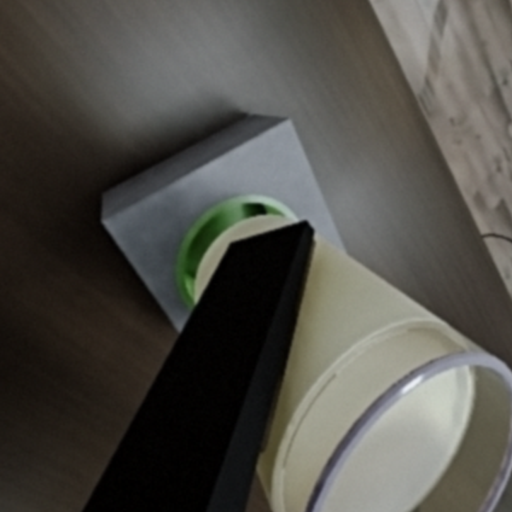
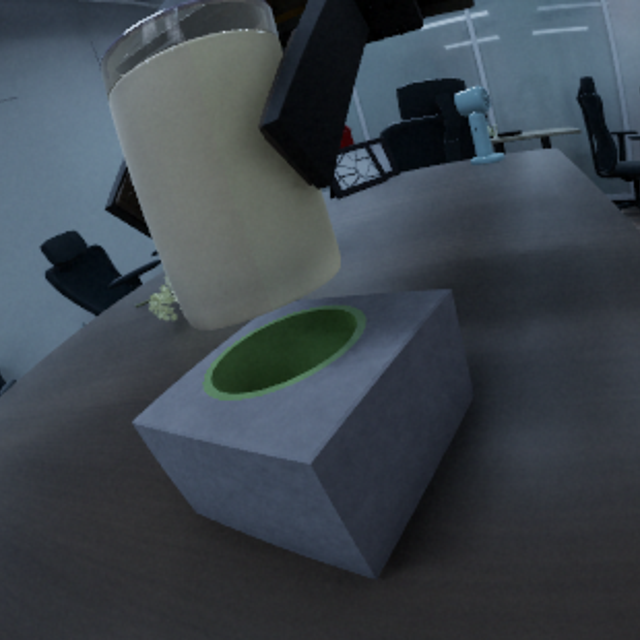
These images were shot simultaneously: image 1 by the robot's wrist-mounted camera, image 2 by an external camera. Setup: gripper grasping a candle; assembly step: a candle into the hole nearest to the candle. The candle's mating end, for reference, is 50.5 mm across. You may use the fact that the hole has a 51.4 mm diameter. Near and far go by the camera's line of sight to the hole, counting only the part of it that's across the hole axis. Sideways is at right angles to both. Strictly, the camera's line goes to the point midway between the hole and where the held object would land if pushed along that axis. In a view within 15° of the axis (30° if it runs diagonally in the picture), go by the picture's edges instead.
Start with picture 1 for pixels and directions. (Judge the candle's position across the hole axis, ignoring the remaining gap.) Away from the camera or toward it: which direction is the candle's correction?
Away from the camera.

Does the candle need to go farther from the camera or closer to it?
Farther from the camera, by 2.4 mm.

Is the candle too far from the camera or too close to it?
Too close to the camera, by 2.4 mm.
